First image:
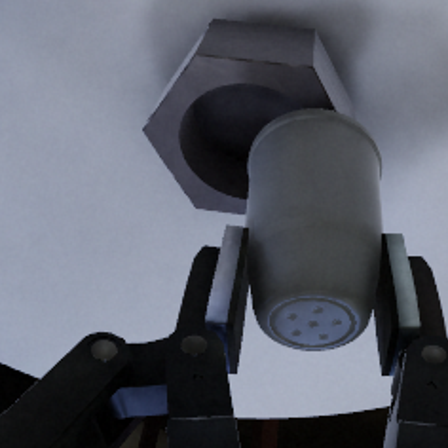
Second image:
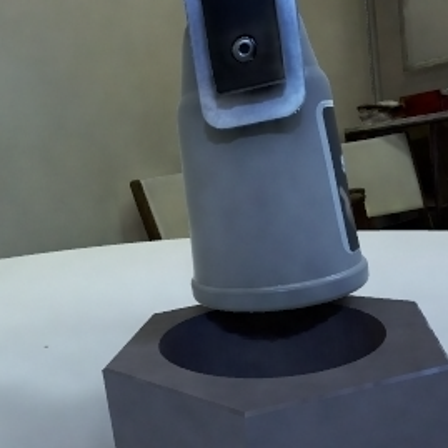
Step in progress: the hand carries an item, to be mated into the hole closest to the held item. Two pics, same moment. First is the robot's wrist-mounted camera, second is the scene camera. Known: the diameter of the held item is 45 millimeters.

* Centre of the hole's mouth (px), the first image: (248, 145)
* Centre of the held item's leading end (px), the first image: (315, 163)
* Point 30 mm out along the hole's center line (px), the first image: (237, 200)
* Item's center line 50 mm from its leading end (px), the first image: (313, 264)
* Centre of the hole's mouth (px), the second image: (265, 332)
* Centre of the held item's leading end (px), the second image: (277, 287)
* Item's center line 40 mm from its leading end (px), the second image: (255, 138)
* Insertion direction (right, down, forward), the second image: [0.16, 0.98, 0.15]
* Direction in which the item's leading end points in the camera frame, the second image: [0.19, 0.97, 0.14]
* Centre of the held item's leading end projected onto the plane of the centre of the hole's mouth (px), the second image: (279, 302)
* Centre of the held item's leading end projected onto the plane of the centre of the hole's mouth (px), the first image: (315, 156)
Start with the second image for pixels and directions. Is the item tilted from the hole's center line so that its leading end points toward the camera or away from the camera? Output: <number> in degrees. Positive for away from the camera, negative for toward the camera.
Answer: 0
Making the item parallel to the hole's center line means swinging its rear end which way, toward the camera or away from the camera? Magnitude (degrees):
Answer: 0°
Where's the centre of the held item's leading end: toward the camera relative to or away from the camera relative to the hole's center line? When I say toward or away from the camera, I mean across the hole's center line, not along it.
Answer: Away
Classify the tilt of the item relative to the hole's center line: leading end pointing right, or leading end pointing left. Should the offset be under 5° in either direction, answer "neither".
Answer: neither
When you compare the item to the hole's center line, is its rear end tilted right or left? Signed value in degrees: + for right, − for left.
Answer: -2
